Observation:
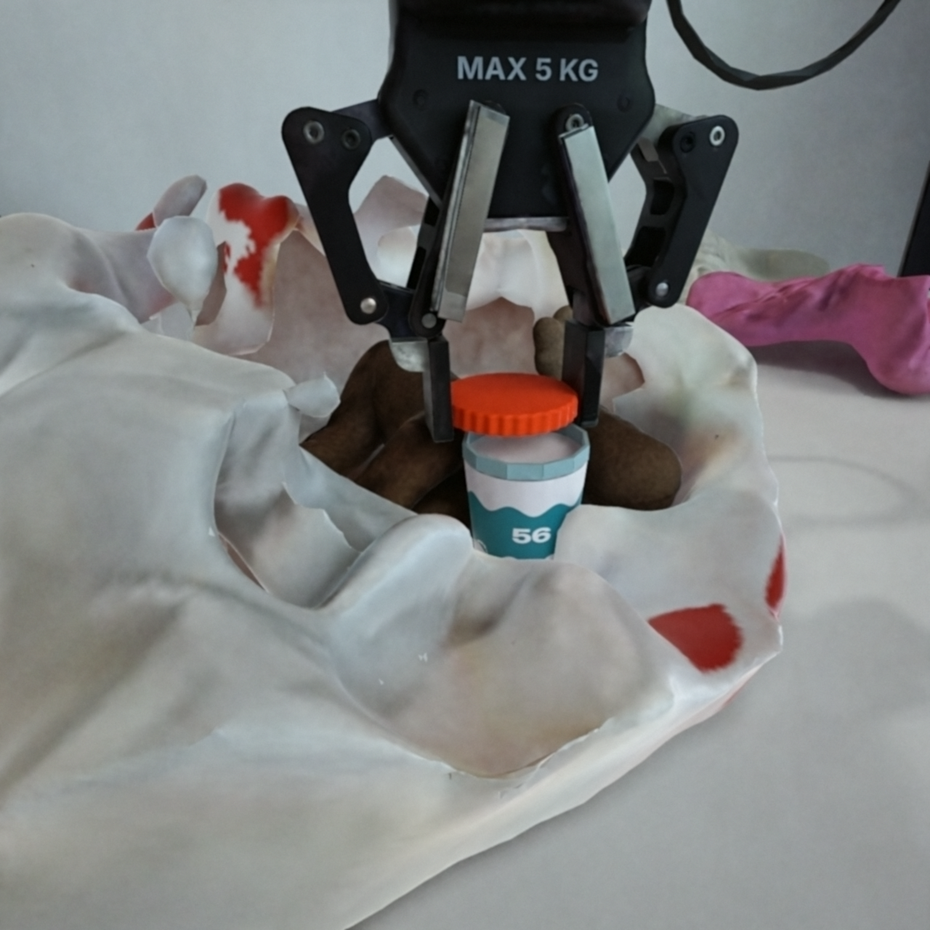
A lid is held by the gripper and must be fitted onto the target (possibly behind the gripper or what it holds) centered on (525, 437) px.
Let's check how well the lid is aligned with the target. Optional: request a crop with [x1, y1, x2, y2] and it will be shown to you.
[360, 350, 620, 610]
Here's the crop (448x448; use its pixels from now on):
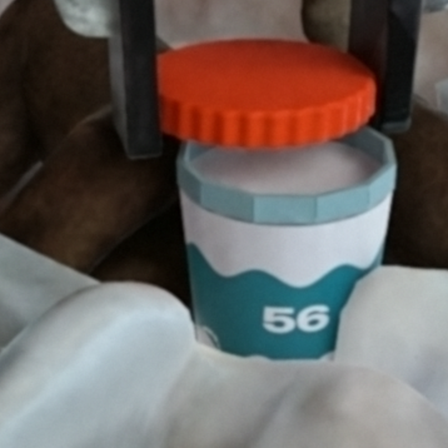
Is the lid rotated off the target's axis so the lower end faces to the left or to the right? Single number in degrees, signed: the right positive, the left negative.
0
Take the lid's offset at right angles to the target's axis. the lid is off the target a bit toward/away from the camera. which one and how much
away, 15.1 mm
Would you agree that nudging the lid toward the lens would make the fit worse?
No
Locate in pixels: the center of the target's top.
(285, 149)
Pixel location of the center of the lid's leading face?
(255, 105)
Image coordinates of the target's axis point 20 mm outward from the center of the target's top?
(287, 58)
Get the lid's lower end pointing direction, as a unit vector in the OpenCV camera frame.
[0.02, 0.90, 0.43]
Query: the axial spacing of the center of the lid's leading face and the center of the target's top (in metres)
0.0042
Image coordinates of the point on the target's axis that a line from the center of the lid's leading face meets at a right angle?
(285, 131)
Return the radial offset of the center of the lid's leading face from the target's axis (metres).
0.0165
